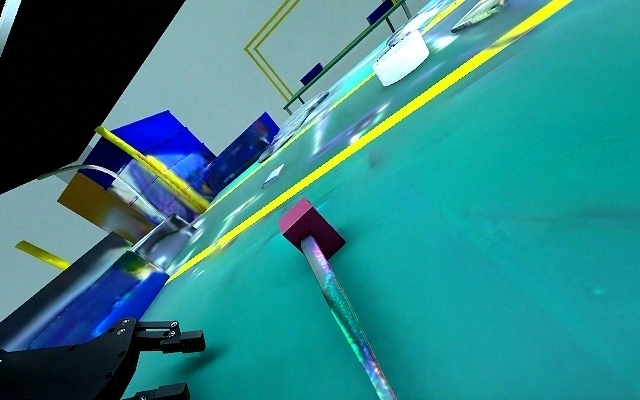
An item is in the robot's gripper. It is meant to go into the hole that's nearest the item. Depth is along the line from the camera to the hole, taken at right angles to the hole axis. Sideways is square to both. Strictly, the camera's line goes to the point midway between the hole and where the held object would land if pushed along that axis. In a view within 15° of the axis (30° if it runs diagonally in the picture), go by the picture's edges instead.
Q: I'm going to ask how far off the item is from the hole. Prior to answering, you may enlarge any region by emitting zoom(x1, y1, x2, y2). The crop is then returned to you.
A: zoom(250, 200, 350, 300)
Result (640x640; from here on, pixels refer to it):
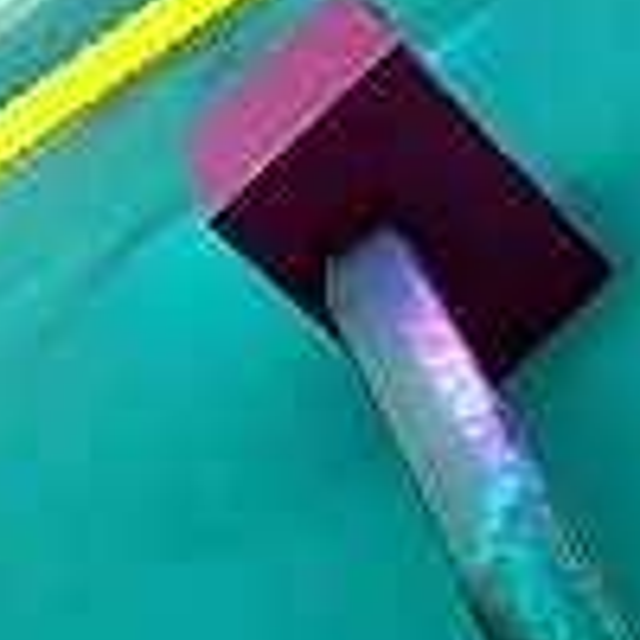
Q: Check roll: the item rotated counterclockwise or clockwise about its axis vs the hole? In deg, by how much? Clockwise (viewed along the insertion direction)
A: Clockwise, 6°
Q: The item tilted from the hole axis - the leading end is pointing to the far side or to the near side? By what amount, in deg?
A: Near side, 2°
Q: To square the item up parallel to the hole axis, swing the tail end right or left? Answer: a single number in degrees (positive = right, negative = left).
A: 0
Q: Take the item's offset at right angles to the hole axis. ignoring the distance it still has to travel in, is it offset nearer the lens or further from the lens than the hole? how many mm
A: further from the lens, 1.5 mm
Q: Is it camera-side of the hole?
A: No.
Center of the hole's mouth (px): [349, 233]
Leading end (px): [354, 247]
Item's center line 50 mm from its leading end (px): [476, 482]
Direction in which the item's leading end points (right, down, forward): [-0.30, -0.32, 0.90]
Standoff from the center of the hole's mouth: 1.2 mm
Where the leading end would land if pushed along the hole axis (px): [352, 243]
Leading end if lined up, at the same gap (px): [351, 237]
